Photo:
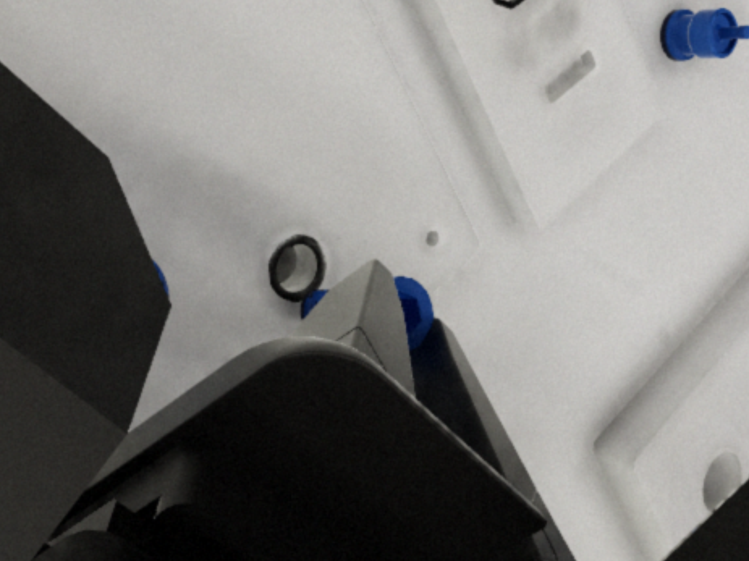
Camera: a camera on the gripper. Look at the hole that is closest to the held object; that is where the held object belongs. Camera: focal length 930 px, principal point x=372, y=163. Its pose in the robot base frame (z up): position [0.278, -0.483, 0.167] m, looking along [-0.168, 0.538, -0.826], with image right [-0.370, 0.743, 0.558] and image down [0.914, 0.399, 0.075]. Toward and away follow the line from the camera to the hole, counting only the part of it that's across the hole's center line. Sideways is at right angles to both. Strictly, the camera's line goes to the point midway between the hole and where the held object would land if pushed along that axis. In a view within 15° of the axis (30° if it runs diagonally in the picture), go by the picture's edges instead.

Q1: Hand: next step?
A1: Swing the held object's rear end 10° down in the image and 4° away from the camera, pivoting on its leading end. Shift the held object 6 mm up in the image and 5 mm towards the camera. Then slide it straight in.
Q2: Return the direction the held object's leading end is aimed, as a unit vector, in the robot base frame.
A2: [0.17, 0.08, -0.98]
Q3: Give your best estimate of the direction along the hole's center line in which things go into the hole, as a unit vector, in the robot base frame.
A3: [0.00, 0.00, -1.00]
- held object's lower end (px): x=317, y=310
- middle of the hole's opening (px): x=297, y=268
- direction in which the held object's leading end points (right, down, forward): [-0.55, 0.11, 0.83]
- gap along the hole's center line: 5 mm
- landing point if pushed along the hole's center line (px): x=305, y=306
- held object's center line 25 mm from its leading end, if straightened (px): x=395, y=342
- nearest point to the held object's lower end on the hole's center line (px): x=309, y=272
